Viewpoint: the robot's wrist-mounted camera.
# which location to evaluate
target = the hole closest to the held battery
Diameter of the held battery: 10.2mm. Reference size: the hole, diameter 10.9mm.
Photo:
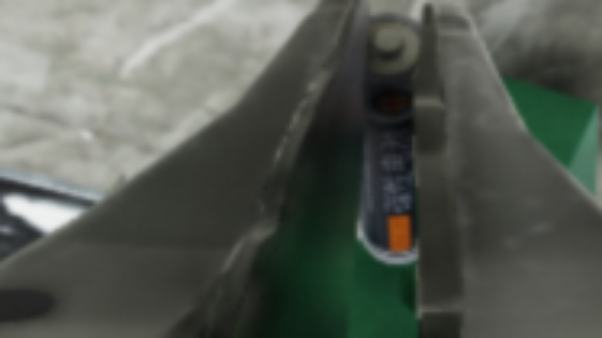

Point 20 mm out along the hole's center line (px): (431, 176)
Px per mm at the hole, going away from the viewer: 6.5
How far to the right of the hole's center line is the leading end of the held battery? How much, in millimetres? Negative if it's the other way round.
-5
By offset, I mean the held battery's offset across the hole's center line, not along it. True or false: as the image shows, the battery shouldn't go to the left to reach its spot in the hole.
True
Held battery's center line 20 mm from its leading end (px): (393, 152)
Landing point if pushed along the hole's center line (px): (399, 240)
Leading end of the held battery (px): (398, 230)
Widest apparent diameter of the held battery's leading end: 74 px
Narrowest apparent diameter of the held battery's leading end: 70 px
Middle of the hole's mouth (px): (438, 282)
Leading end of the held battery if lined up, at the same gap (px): (437, 272)
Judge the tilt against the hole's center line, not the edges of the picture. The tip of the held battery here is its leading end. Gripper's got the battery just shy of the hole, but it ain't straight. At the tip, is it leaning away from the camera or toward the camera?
Away
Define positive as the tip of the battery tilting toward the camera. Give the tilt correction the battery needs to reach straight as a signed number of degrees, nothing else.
12
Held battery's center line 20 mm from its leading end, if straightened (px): (389, 124)
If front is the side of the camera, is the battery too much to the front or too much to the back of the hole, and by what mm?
Too much to the back, 7 mm.
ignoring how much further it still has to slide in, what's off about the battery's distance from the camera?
it's too far
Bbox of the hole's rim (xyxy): [397, 248, 479, 319]
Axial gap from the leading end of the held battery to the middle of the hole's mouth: 2 mm
